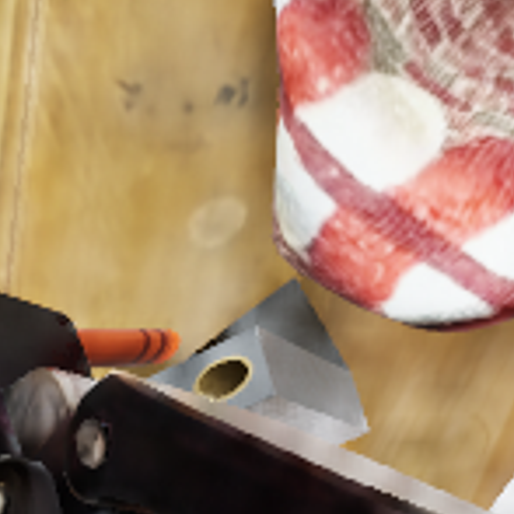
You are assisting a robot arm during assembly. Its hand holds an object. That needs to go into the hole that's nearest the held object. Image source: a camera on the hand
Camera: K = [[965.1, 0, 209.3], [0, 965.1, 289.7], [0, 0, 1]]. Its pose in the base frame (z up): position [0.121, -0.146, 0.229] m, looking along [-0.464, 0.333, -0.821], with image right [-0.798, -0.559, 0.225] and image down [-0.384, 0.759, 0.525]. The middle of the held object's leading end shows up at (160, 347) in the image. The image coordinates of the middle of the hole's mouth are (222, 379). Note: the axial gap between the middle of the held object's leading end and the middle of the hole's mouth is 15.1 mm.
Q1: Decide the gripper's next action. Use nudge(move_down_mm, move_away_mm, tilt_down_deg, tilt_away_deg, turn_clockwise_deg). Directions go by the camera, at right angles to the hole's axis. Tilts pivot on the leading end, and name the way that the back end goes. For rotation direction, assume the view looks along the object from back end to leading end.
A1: nudge(1.5, -7.0, -13, 4, 0)
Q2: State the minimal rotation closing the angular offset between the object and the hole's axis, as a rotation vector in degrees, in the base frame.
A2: [5, 9, -9]
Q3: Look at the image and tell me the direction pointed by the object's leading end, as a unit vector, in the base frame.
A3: [-0.84, 0.00, -0.54]
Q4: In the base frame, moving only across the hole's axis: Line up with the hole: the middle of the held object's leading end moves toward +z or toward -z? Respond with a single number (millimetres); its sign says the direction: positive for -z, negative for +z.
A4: -6
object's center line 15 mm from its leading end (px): (114, 348)
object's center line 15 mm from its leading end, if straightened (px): (115, 329)
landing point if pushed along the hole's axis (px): (200, 363)
